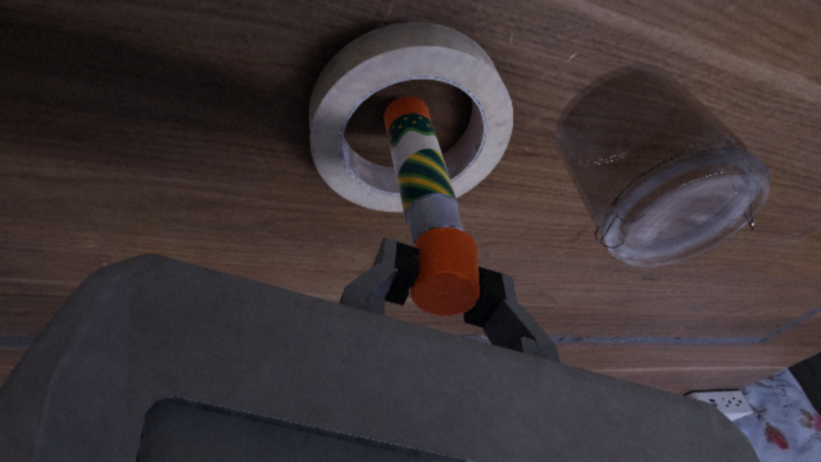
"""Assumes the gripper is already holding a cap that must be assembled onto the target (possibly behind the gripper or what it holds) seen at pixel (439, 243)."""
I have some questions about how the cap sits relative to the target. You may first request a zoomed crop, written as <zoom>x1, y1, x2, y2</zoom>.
<zoom>350, 170, 530, 350</zoom>
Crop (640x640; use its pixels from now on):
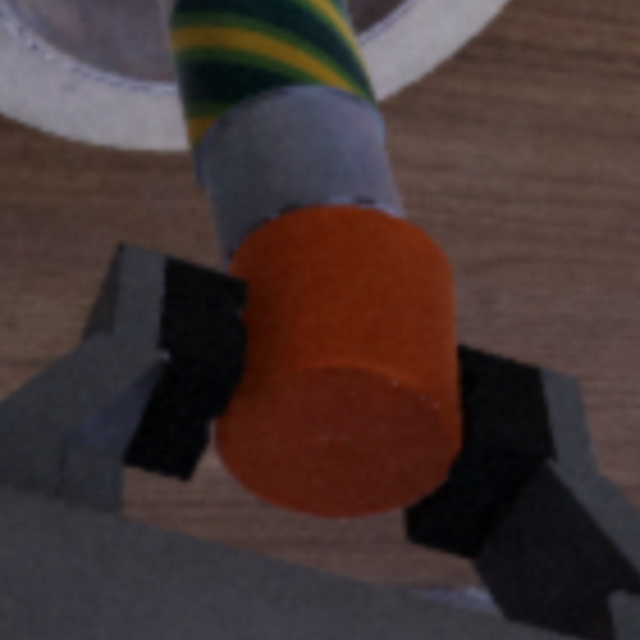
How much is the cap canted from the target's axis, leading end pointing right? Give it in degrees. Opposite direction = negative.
12
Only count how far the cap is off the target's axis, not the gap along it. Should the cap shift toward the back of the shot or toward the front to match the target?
Toward the back
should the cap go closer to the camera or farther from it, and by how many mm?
farther from the camera, 11.4 mm
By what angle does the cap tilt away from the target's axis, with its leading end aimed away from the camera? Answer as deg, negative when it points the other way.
10
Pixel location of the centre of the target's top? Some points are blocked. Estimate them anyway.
[318, 261]
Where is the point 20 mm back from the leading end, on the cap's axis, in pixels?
[336, 418]
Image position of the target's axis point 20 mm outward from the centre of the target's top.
[353, 390]
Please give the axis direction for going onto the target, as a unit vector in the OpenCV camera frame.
[-0.17, -0.76, 0.63]
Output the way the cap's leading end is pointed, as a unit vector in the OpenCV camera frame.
[0.07, -0.68, 0.73]
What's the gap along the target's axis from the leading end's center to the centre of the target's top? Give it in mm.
12.8 mm
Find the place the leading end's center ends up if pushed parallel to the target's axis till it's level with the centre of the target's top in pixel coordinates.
[317, 204]
